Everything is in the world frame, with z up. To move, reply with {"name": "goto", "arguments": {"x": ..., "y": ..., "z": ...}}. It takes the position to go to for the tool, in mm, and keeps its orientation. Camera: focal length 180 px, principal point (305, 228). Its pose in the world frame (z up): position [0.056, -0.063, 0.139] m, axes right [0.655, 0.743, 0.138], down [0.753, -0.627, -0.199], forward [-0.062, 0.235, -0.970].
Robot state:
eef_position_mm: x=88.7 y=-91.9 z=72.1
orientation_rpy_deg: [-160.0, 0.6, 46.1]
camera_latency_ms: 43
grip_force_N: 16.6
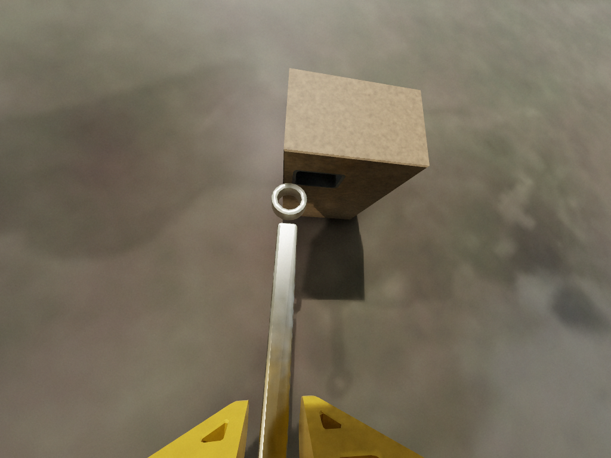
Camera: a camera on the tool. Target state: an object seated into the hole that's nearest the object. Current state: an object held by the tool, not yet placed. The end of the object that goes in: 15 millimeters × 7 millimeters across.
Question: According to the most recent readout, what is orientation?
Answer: [-160.0, 0.6, 46.1]

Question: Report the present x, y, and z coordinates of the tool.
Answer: x=88.7 y=-91.9 z=72.1
